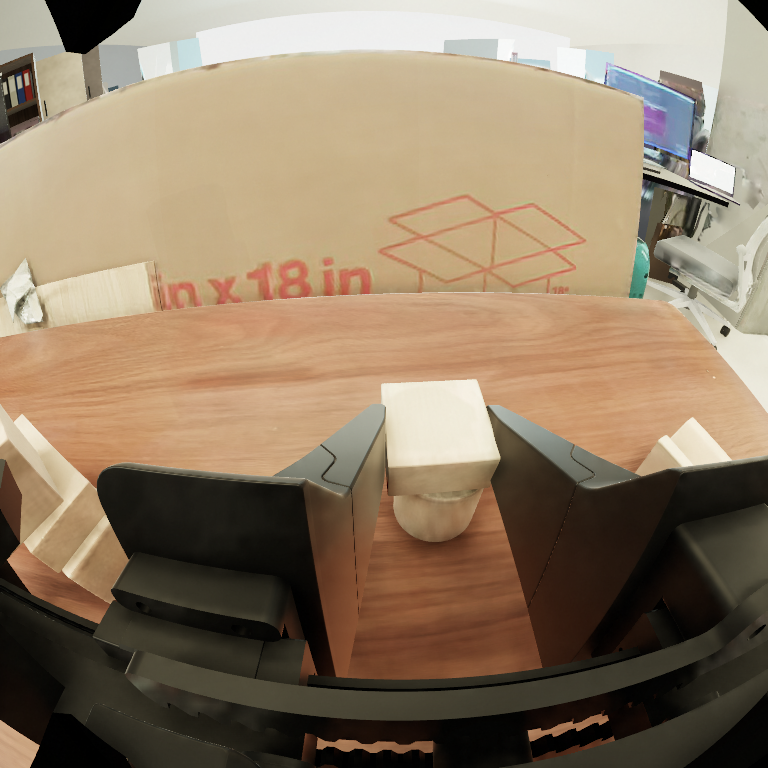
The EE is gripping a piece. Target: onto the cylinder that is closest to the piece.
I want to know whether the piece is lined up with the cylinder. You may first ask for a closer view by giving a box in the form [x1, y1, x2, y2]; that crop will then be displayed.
[290, 330, 530, 570]
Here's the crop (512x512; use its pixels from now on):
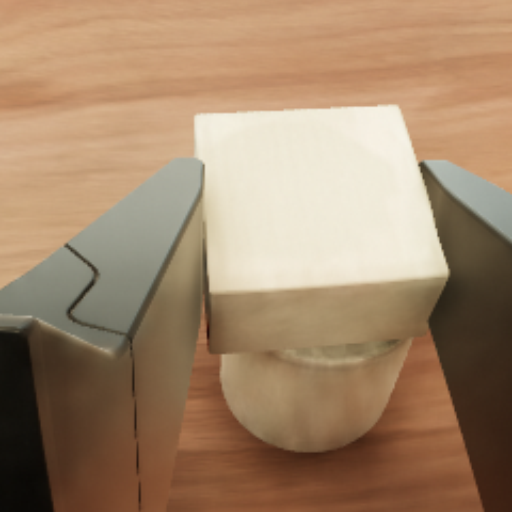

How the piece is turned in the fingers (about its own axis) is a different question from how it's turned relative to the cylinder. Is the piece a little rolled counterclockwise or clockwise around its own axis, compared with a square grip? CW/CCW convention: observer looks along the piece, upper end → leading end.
counterclockwise

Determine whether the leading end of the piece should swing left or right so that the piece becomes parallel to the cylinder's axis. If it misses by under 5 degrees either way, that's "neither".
neither

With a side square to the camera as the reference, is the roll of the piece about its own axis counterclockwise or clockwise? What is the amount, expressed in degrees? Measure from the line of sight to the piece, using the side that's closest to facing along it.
16.0 degrees counterclockwise
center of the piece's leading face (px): (304, 257)
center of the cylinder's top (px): (328, 273)
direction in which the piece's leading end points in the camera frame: [0.00, 0.72, 0.70]
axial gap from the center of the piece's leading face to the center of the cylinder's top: 2.1 mm
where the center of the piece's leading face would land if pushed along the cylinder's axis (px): (303, 266)
